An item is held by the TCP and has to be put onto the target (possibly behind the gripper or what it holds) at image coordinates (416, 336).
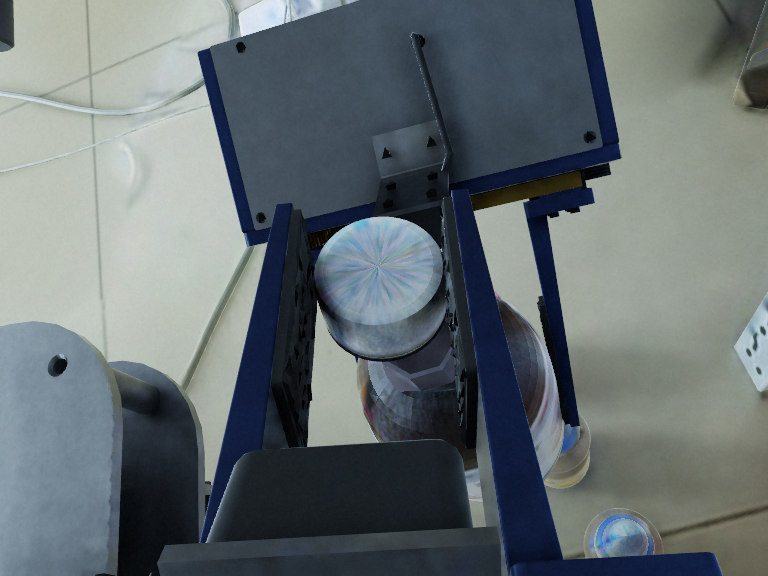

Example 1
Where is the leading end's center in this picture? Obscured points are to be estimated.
(385, 305)
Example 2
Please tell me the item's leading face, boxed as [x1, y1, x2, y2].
[323, 254, 447, 361]
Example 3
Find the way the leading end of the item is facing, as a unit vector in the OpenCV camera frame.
[0.10, 0.52, 0.85]
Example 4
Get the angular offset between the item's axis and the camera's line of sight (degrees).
31 degrees
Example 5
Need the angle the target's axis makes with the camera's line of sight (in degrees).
23 degrees
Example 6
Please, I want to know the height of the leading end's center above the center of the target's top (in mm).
33.8 mm
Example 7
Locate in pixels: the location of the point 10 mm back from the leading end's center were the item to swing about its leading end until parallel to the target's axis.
(373, 291)
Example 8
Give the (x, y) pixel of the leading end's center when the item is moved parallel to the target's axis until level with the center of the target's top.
(416, 344)
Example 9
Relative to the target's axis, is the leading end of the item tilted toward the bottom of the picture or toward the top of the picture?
down
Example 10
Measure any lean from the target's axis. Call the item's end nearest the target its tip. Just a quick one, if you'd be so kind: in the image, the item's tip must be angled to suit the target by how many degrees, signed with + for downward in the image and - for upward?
-9°
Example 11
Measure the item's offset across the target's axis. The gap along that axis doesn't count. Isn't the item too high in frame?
No
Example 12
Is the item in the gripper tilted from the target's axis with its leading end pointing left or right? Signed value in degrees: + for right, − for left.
-11
